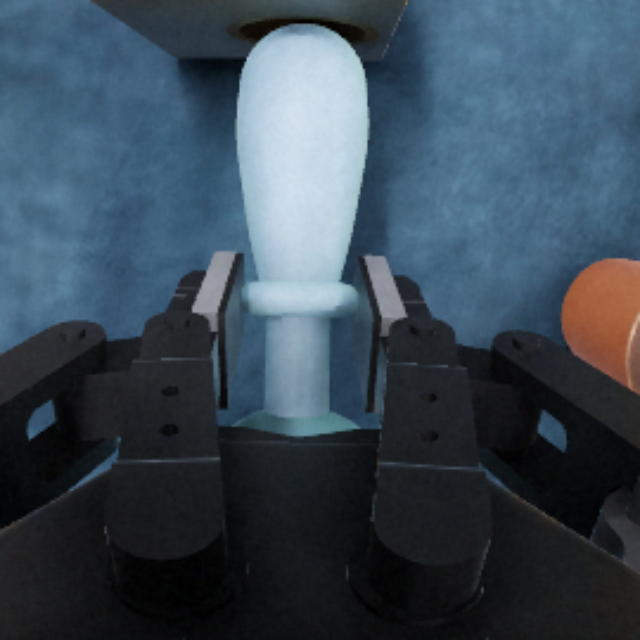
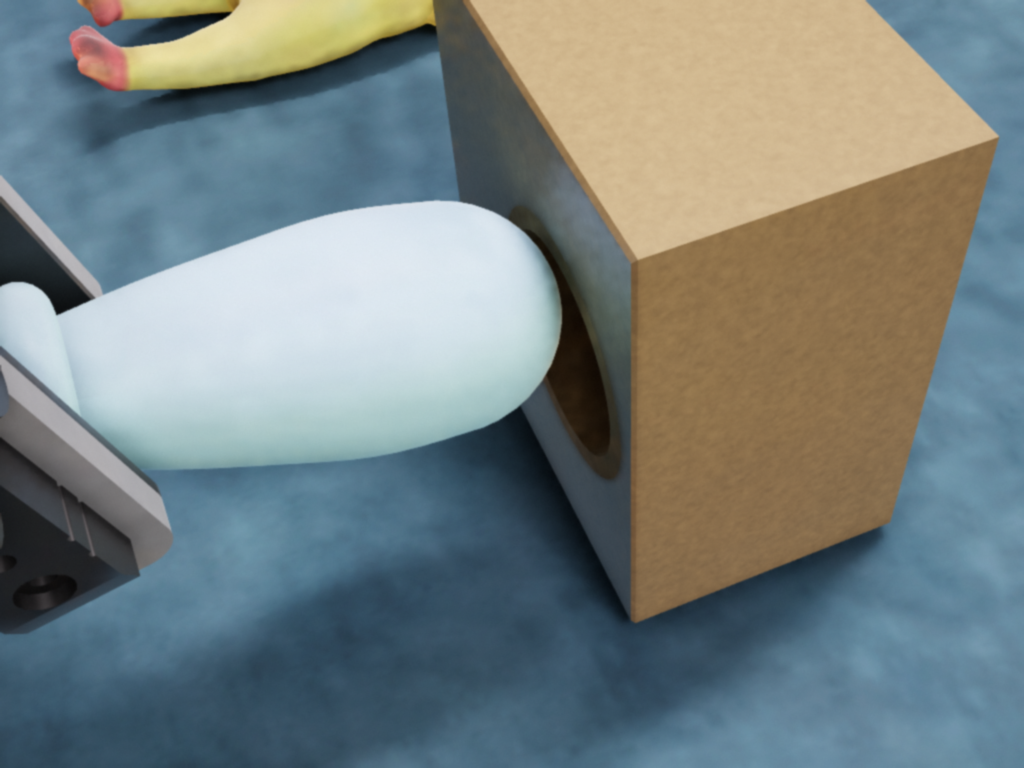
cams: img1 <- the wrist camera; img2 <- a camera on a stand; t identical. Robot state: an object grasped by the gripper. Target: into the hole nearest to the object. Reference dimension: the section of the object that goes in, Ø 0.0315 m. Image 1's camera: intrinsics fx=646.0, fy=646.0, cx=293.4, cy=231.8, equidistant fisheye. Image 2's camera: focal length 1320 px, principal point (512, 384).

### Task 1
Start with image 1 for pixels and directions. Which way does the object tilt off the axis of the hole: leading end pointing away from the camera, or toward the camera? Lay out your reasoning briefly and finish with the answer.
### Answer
If it were straight, the object would be seen about 78° from end-on
It's seen about 66° from end-on
Its back end leans 78 - 66 = 12° toward the camera, so its leading end points away from the camera
So: Away
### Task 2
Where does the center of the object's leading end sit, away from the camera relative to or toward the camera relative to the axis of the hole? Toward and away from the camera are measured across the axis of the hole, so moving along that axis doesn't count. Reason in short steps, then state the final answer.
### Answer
Image 1: leading end at (304, 29), hole at (302, 33)
Image 2: leading end at (550, 296), hole at (560, 343)
Let g be the gap along the axis, d the offset away from image 1's camera, and s the offset to the right in image 1
s ≈ 0.3 mm
In image 1 it looks -1.0 mm out along the axis: 0.98 g + 0.21 d = -1.0
In image 2 it looks -6.6 mm across the axis (down is positive): 0.58 d + 0.81 s = -6.6
Solving: g = 1.5 mm, d = -11.8 mm
So: Toward
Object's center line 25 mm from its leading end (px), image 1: (302, 124)
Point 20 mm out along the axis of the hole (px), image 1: (300, 106)
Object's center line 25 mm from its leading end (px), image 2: (374, 332)
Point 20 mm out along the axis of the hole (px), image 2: (429, 389)
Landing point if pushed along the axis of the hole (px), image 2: (560, 292)
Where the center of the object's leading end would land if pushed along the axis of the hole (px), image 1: (304, 23)
